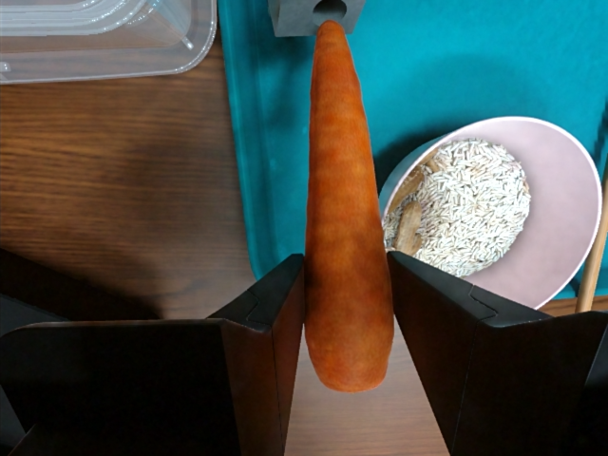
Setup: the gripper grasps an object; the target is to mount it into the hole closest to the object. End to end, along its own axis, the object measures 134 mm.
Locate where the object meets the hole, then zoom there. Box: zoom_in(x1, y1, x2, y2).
zoom_in(240, 0, 400, 160)
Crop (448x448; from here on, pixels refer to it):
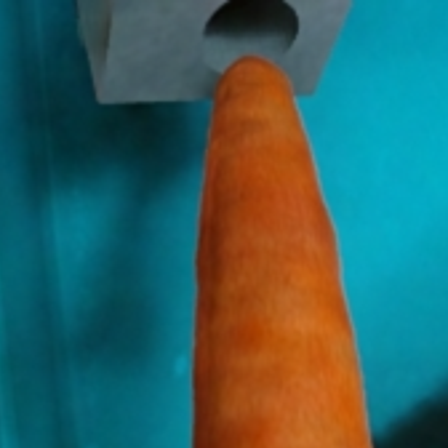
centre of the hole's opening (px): [249, 35]
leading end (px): [250, 63]
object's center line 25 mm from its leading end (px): [260, 230]
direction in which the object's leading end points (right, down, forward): [-0.04, -0.99, 0.16]
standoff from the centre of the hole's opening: 2.1 mm
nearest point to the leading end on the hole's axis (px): [252, 48]
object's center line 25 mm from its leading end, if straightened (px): [289, 227]
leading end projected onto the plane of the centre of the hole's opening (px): [247, 50]

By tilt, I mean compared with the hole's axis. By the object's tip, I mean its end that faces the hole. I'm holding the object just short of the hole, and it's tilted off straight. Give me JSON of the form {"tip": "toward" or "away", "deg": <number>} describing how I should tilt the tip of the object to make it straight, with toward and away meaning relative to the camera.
{"tip": "toward", "deg": 2}

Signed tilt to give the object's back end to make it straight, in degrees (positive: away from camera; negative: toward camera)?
+2°

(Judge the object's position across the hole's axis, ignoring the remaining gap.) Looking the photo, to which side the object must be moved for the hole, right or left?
Right

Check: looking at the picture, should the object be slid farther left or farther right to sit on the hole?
Farther right

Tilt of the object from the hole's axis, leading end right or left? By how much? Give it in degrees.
9° right

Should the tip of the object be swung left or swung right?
It should be swung left.

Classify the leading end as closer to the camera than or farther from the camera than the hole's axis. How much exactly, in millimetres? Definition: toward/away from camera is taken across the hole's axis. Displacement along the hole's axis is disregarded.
2.4 mm farther

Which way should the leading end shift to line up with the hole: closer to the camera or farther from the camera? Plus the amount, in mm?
2.4 mm closer
